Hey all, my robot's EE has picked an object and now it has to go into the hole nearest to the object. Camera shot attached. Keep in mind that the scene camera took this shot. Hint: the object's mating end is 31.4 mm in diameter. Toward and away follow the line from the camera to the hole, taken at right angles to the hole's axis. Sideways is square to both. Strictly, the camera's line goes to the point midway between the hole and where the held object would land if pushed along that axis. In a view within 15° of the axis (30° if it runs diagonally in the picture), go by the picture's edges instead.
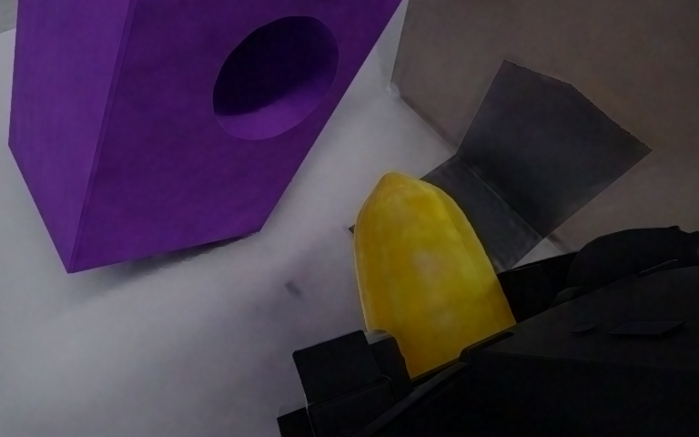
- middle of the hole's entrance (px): [280, 85]
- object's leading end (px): [388, 172]
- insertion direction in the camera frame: [-0.59, -0.74, 0.33]
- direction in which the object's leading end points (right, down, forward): [-0.29, -0.95, 0.14]
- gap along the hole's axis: 31.3 mm
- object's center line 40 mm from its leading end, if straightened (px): [509, 308]
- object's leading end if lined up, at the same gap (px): [358, 175]
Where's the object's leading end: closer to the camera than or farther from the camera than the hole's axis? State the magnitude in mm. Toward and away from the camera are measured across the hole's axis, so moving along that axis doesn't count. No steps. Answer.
farther, 11.0 mm
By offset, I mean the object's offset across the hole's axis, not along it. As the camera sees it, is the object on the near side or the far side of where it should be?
the far side
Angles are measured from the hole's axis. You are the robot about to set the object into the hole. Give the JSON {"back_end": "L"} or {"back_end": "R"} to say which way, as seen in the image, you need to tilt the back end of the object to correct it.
{"back_end": "R"}
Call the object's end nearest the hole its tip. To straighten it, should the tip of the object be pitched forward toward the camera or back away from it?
The tip should be pitched back away from the camera.
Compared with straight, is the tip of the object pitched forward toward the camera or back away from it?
The tip is pitched forward toward the camera.
